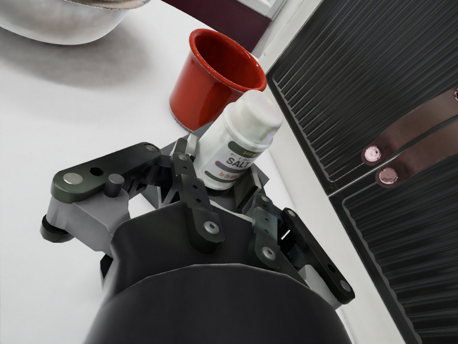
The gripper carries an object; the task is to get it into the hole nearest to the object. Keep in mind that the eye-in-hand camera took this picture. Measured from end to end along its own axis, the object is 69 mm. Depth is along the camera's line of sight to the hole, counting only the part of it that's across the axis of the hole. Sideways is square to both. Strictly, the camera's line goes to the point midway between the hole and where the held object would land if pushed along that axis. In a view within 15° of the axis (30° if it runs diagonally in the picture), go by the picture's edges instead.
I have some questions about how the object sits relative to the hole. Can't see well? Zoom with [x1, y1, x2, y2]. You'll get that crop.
[130, 50, 300, 220]
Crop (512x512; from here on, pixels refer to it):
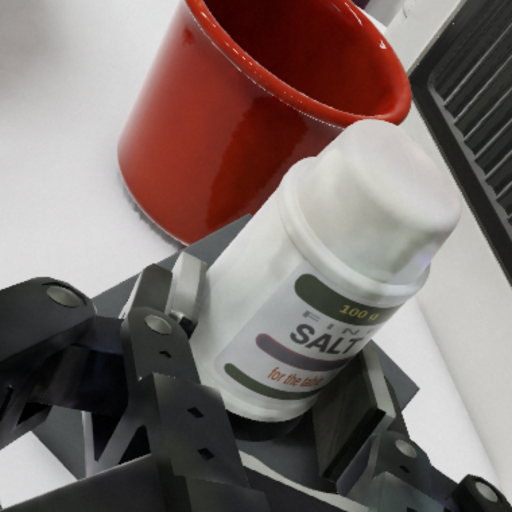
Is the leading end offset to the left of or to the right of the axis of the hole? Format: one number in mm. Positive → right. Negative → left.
-1
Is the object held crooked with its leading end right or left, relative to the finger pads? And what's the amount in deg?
left, 3 degrees
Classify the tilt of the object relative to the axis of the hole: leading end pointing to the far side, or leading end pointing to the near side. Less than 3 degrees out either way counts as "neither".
neither
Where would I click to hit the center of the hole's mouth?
(236, 366)
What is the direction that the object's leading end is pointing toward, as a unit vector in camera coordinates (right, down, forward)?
[-0.51, 0.52, 0.68]
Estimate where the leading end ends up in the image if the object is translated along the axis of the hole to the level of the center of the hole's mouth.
(235, 365)
